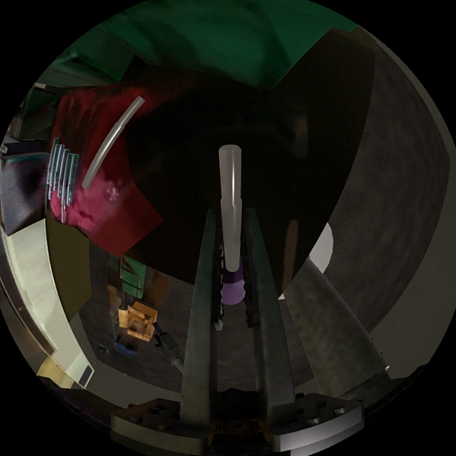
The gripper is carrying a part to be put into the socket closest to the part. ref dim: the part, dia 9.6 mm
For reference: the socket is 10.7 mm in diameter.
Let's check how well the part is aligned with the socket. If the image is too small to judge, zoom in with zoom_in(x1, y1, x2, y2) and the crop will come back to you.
zoom_in(190, 190, 290, 290)
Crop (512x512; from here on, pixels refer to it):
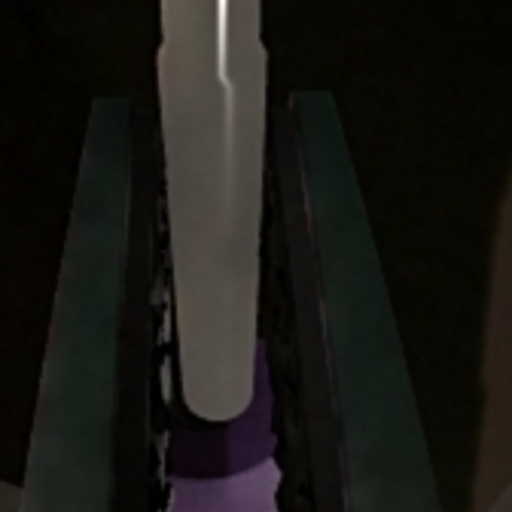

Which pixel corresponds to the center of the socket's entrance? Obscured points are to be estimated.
(202, 397)

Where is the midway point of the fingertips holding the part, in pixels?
(214, 184)

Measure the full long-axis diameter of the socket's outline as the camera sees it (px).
74 px

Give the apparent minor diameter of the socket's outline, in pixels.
59 px

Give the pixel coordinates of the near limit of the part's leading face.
(218, 425)

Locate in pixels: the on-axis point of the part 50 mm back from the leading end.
(213, 129)

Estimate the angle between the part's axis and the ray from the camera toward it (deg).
30 degrees

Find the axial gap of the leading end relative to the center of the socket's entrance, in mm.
3.3 mm

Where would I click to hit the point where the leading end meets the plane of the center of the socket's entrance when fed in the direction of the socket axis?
(218, 408)

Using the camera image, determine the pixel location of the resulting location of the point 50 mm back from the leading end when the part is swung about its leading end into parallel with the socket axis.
(213, 98)

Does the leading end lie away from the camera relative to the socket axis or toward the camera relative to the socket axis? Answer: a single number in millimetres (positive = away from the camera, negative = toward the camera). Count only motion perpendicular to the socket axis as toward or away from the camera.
-2.0

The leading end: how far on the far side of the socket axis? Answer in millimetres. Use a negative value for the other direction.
-2.0

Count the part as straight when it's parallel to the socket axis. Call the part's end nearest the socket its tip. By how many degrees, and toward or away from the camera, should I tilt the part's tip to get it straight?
6 degrees, toward the camera.

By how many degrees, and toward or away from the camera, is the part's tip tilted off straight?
6 degrees, away from the camera.
